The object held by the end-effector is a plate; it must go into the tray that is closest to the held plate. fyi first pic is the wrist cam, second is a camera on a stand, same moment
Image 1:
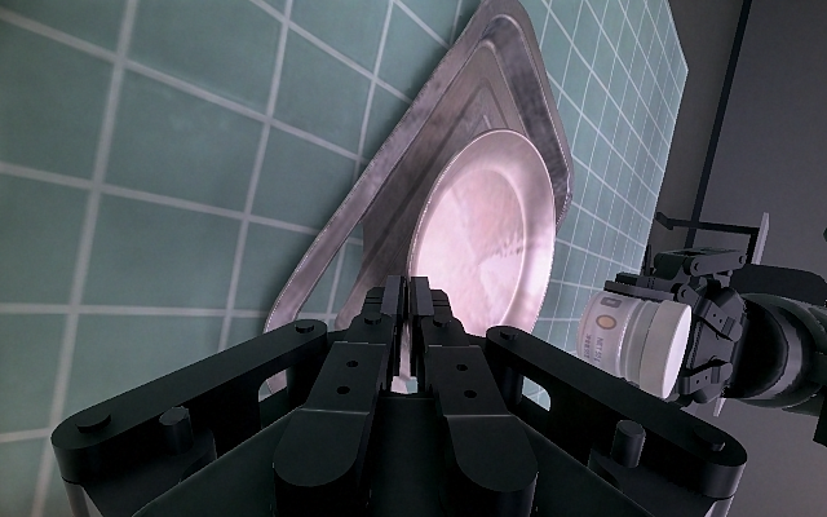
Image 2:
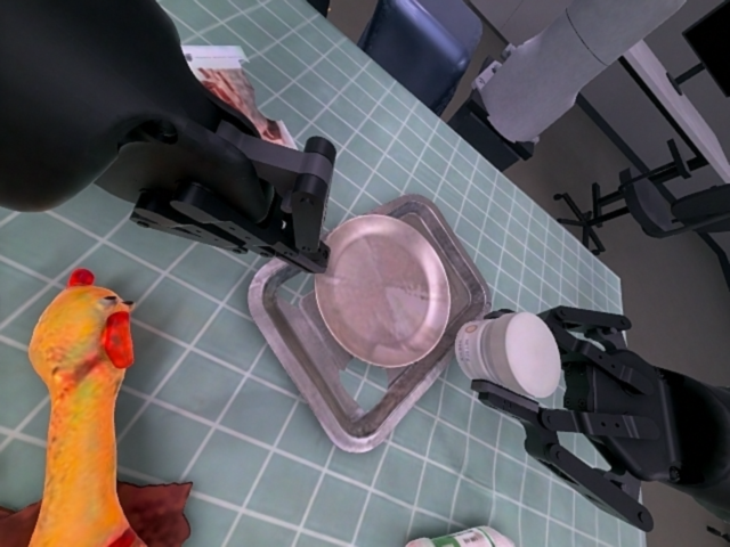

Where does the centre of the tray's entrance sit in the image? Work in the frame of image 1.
(473, 244)

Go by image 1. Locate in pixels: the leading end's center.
(477, 264)

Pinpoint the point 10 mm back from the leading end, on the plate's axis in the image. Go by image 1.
(493, 268)

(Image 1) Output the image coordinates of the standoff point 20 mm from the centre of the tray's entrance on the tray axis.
(501, 250)

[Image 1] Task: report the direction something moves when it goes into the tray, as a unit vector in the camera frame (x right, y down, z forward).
[-0.73, -0.19, 0.66]

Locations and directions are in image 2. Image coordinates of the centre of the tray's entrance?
(396, 294)

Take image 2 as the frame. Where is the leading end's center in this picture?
(384, 287)

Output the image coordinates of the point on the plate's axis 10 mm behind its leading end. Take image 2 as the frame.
(390, 285)

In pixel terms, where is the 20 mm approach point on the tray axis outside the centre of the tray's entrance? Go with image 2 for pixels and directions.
(407, 290)

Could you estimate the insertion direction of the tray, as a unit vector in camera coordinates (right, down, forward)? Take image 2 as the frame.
[-0.40, 0.27, 0.88]

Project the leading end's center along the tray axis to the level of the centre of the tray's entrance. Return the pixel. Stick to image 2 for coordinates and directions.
(374, 291)

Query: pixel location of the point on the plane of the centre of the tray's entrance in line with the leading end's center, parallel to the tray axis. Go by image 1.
(446, 257)

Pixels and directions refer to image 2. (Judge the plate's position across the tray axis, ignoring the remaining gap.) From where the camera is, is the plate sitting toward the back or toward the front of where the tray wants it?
front

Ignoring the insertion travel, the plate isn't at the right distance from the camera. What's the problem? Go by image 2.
It's too close to the camera.

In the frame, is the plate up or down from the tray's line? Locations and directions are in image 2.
It's up from the line in the frame.

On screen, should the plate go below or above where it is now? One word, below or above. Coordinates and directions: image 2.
below
